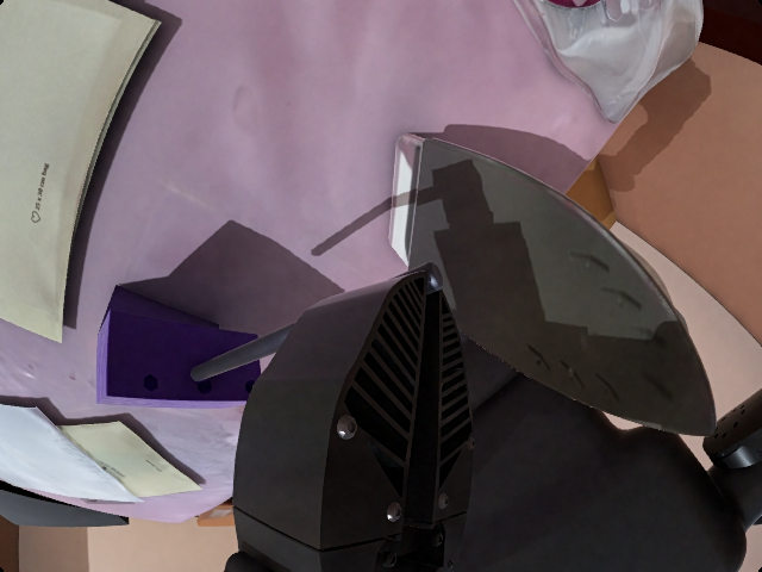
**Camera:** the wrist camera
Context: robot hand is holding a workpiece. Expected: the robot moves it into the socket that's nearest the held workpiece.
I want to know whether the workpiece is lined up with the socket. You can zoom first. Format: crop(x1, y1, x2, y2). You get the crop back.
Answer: crop(130, 330, 250, 450)
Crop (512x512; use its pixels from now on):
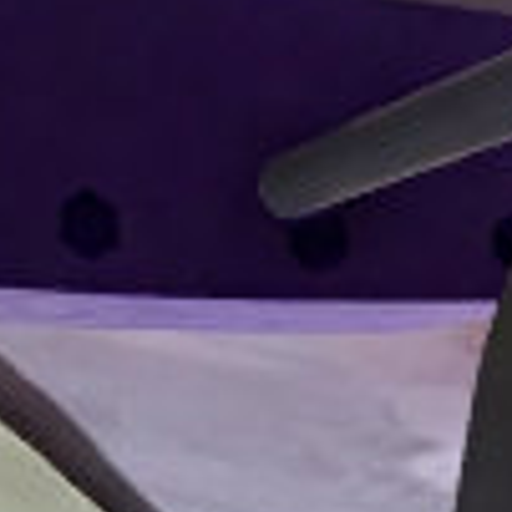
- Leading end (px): (283, 187)
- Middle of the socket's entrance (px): (318, 238)
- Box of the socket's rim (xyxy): [287, 203, 349, 273]
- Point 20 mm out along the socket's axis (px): (382, 218)
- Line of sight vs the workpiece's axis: 26°
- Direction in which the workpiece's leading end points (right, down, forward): [-0.81, 0.36, 0.47]
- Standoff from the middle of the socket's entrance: 9 mm
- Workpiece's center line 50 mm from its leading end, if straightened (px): (474, 108)
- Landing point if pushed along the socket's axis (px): (258, 197)
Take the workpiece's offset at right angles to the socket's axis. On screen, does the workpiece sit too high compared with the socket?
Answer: Yes
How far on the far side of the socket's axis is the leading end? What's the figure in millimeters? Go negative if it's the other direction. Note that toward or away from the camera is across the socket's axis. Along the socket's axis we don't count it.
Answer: -6
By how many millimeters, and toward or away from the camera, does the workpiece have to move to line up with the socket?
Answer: 6 mm away from the camera.
